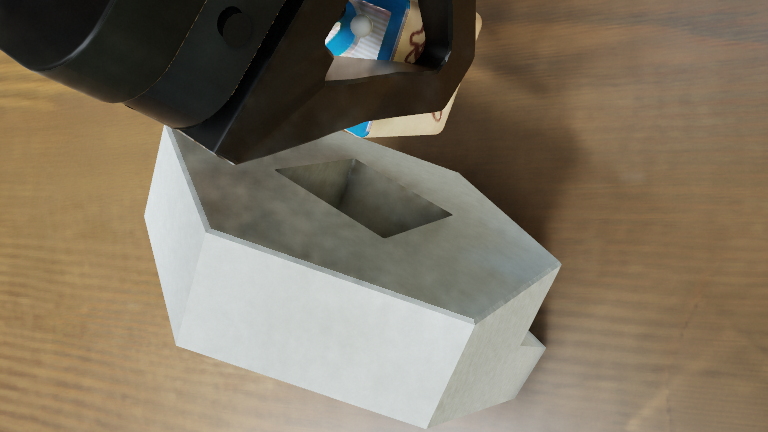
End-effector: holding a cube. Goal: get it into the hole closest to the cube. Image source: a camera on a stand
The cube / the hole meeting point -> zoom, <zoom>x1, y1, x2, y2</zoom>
<zoom>200, 0, 550, 350</zoom>
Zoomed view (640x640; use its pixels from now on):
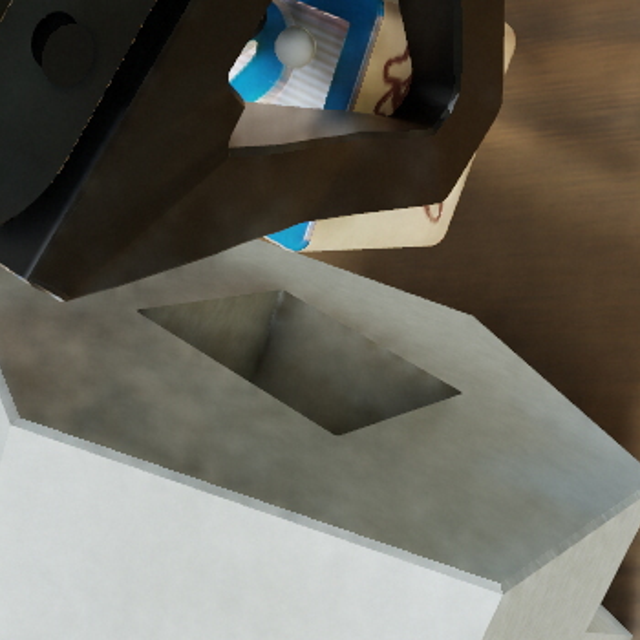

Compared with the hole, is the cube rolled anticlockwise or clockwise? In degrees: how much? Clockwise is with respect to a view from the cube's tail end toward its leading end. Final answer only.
Clockwise, 4 deg

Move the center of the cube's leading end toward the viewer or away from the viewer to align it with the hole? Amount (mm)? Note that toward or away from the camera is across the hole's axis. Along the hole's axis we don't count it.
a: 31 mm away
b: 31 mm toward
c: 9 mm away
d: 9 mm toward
d

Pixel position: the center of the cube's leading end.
[287, 207]

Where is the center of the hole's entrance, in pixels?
[306, 353]

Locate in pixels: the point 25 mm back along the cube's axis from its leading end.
[349, 13]

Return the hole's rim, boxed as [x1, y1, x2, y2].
[134, 289, 464, 436]

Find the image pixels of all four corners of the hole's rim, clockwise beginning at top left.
[134, 310], [282, 289], [464, 393], [336, 436]

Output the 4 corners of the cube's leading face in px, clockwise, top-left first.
[125, 160], [278, 167], [438, 251], [298, 258]

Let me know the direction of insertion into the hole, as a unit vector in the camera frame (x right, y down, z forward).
[-0.33, 0.87, 0.37]

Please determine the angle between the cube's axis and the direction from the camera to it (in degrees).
76 deg

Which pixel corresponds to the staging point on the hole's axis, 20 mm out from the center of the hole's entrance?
[359, 205]

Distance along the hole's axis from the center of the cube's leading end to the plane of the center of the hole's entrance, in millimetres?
14 mm

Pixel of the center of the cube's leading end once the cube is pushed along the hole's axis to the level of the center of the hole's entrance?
[253, 308]

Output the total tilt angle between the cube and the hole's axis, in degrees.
1 deg
